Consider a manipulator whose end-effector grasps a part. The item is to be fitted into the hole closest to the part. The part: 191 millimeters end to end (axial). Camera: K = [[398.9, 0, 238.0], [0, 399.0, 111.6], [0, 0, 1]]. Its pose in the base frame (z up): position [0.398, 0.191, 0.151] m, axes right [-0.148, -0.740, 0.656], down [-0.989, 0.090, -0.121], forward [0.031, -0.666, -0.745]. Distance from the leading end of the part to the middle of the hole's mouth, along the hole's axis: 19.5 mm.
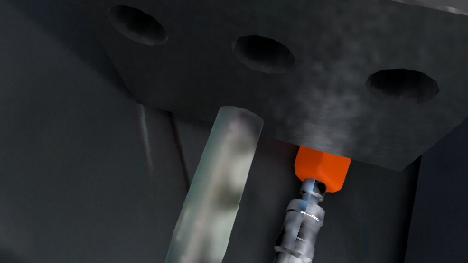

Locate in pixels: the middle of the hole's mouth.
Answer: [262, 55]

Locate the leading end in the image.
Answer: [241, 115]

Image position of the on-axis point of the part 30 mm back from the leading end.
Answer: [198, 241]

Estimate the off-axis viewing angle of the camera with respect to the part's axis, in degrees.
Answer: 72°

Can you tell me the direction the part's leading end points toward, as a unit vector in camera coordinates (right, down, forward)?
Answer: [0.31, -0.90, 0.31]

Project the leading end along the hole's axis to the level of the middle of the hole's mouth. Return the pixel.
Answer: [263, 48]

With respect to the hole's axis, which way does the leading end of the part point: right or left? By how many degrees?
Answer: Right, 2°

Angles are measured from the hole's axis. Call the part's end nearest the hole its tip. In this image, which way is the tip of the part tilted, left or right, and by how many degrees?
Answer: Right, 2 degrees

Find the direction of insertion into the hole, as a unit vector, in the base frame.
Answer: [0.84, -0.54, 0.00]

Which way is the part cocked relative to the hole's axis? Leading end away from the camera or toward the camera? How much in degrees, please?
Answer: Toward, 5°

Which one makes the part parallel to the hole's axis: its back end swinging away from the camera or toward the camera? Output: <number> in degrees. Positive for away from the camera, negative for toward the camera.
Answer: -5

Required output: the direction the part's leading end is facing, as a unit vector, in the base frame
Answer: [0.85, -0.52, 0.08]

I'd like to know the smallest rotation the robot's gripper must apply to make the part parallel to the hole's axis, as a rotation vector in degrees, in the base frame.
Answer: [3, 4, -2]

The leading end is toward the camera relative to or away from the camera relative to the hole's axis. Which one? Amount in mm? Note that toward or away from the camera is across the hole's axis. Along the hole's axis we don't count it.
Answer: Toward, 3.4 mm

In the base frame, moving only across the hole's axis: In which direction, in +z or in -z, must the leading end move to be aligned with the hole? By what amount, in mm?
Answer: -z, 2.4 mm
